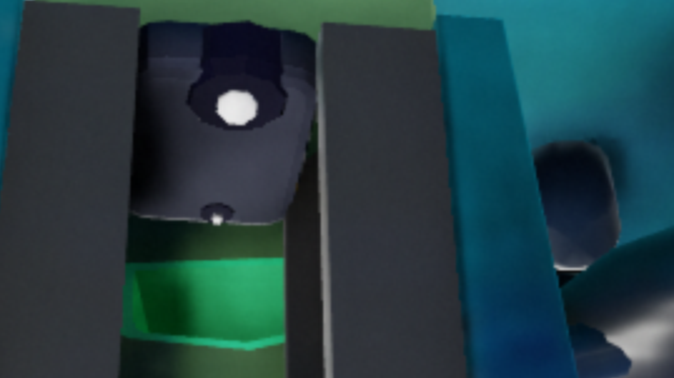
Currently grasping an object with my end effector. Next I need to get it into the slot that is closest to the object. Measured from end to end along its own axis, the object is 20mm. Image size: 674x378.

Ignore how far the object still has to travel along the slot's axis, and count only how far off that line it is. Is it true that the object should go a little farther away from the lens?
No
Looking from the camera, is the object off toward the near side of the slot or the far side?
Far side
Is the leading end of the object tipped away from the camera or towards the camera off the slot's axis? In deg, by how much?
Away, 3°
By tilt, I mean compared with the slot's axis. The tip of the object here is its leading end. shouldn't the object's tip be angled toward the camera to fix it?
yes
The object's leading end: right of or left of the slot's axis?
Left
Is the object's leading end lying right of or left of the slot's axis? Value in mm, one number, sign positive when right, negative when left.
-1.0
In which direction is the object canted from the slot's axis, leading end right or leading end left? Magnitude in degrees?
Left, 11°
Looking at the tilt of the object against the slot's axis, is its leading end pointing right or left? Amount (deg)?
Left, 11°
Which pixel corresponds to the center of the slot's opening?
(231, 304)
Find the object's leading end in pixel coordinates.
(202, 205)
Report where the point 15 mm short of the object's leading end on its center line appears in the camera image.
(223, 82)
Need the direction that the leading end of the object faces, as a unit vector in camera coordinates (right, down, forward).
[-0.10, 0.63, 0.77]
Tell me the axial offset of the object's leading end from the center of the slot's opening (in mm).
5.4 mm
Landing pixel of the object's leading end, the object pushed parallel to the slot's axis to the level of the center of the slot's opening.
(208, 246)
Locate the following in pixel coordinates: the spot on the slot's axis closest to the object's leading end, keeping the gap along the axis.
(225, 263)
